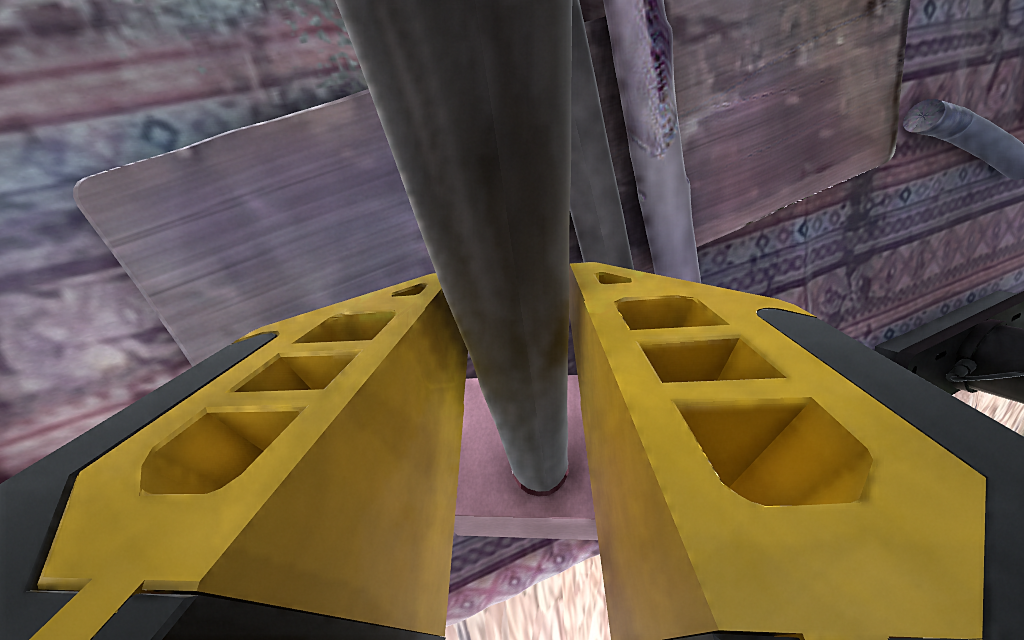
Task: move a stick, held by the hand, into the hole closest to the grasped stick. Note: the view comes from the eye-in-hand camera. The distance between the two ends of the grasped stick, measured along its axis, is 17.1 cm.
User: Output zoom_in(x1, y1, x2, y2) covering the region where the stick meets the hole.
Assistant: zoom_in(380, 320, 600, 540)
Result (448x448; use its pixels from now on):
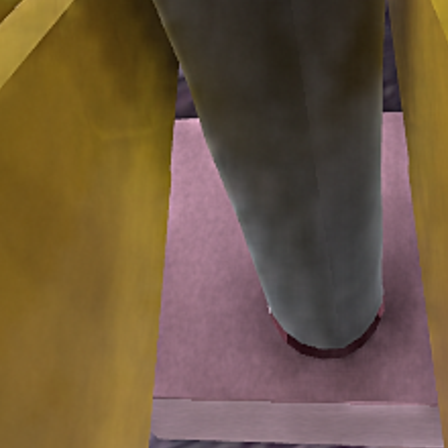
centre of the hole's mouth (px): x=325, y=296
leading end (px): x=324, y=287
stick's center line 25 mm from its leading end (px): x=315, y=238
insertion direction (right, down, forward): [0.15, 0.67, 0.73]
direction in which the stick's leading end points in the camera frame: [0.12, 0.63, 0.77]
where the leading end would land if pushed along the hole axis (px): x=328, y=305

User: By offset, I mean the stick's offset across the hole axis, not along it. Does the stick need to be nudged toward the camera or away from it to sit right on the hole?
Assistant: Away from it

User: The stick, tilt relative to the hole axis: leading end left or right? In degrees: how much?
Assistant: 1 degree left

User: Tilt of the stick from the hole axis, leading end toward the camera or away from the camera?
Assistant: away
